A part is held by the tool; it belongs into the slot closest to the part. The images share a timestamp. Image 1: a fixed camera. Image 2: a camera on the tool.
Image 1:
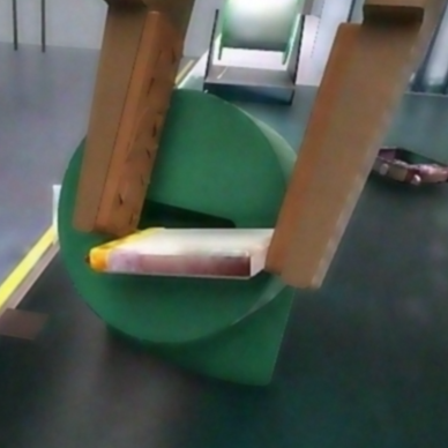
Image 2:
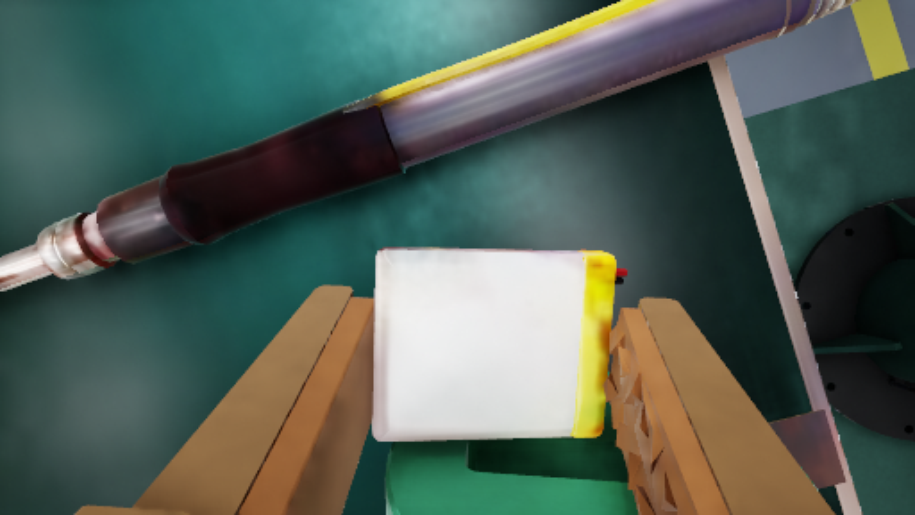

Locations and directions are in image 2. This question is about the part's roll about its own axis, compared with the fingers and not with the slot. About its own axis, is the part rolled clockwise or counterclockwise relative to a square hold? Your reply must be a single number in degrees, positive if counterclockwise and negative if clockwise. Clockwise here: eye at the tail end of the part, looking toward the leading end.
13

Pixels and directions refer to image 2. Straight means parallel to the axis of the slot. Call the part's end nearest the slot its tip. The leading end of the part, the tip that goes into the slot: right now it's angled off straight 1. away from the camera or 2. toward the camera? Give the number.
2

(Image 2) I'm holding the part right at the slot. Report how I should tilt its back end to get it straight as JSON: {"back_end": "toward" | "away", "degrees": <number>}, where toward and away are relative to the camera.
{"back_end": "toward", "degrees": 12}

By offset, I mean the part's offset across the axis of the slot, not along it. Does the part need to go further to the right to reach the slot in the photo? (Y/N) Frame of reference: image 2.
Y

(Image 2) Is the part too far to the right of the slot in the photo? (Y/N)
N

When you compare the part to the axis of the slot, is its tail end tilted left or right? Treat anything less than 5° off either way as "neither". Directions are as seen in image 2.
neither

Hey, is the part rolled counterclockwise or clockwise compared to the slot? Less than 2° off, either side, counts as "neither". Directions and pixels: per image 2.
counterclockwise

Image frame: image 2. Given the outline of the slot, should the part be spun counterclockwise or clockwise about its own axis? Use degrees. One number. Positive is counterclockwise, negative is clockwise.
-13
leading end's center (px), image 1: [215, 237]
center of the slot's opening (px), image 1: [159, 222]
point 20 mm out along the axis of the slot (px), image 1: [111, 224]
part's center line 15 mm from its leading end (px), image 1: [182, 260]
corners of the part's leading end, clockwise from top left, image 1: [147, 226], [292, 225], [291, 250], [149, 247]
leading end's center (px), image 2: [488, 436]
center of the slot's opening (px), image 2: [594, 459]
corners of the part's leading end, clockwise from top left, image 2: [372, 432], [592, 427], [605, 439], [372, 446]
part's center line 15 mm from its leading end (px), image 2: [493, 309]
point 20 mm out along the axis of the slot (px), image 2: [608, 299]
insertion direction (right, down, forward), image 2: [-0.01, 0.96, 0.27]
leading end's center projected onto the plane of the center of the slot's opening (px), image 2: [488, 453]
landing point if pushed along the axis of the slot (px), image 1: [219, 237]
